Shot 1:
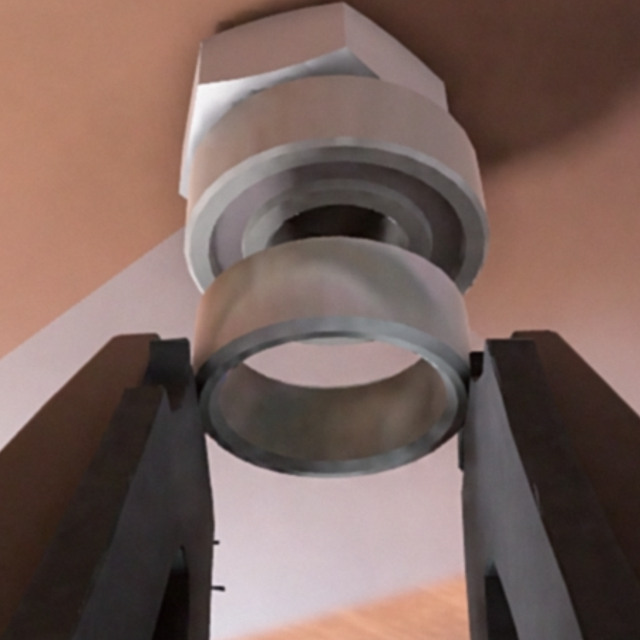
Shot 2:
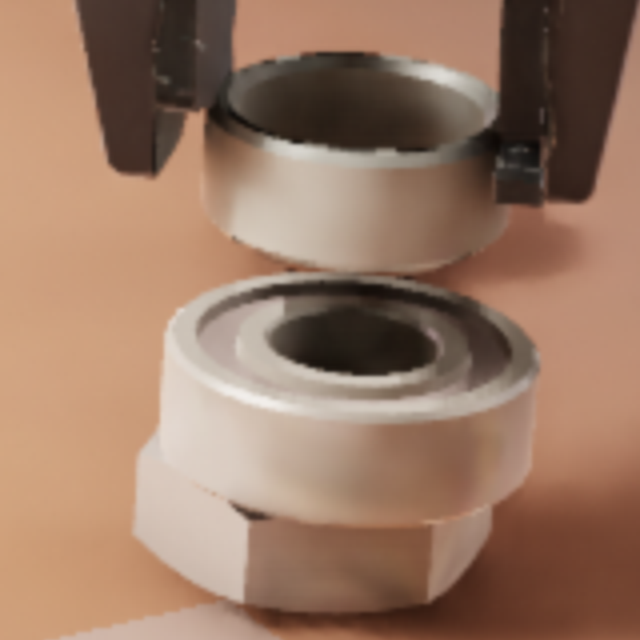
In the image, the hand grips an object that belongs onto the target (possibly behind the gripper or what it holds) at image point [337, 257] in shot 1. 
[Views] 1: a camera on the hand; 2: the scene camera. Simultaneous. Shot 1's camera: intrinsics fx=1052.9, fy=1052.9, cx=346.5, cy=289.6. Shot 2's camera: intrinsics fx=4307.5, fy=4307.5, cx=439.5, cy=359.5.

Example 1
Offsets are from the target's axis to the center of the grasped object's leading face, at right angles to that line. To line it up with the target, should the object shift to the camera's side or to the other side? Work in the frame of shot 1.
the other side

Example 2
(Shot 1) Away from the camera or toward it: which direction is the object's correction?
Away from the camera.
